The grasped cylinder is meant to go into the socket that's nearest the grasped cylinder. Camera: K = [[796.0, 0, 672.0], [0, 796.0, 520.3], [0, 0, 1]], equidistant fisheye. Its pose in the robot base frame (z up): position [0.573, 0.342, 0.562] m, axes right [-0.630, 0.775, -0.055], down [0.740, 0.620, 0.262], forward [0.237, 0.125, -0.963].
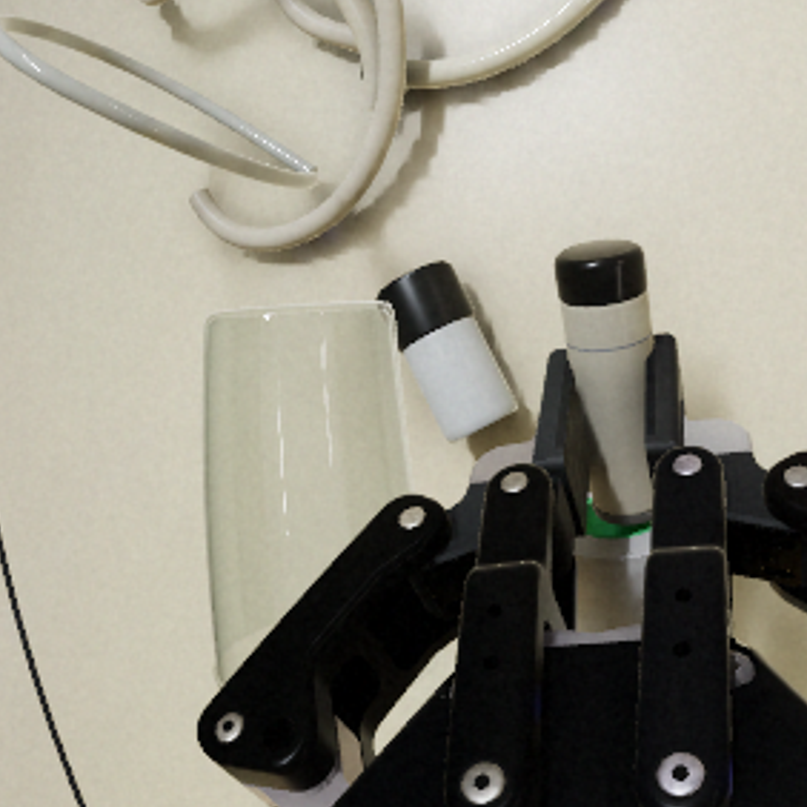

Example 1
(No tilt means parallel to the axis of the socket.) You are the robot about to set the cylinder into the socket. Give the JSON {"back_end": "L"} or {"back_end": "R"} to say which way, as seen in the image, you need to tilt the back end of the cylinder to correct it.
{"back_end": "L"}

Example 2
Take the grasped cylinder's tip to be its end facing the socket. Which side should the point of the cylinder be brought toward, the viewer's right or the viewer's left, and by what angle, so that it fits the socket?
The viewer's right, 3°
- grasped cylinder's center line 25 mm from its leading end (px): (618,407)
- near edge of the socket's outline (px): (629,534)
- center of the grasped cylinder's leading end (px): (631,503)

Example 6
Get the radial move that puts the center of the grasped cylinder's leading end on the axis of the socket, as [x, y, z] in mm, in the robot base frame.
[1.0, -2.8, -4.4]

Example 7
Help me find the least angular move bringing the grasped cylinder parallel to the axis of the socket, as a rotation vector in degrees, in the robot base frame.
[2, -1, 3]
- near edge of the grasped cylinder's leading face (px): (636,525)
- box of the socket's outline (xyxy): [580, 487, 669, 535]
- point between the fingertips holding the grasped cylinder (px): (618,377)

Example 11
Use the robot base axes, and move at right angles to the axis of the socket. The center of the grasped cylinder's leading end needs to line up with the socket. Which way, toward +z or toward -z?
-z
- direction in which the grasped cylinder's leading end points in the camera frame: [0.09, 0.82, 0.56]
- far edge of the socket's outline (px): (620,488)

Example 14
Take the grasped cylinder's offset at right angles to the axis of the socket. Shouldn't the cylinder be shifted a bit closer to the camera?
No

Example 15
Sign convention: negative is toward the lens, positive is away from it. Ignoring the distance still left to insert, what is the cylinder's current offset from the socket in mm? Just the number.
-5.0
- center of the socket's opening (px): (625,510)
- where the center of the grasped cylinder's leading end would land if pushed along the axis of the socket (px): (635,519)
